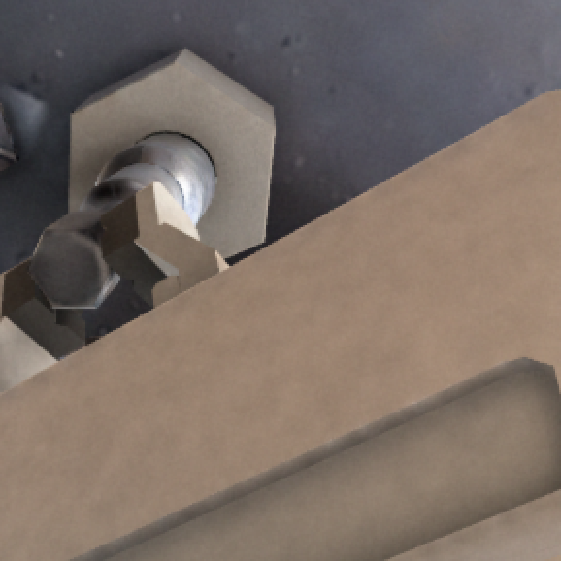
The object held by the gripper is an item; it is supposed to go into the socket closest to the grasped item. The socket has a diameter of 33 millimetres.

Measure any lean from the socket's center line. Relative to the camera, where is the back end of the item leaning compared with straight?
Toward the camera
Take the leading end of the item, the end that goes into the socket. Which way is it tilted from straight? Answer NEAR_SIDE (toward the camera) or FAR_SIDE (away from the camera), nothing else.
FAR_SIDE
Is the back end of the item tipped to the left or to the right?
left
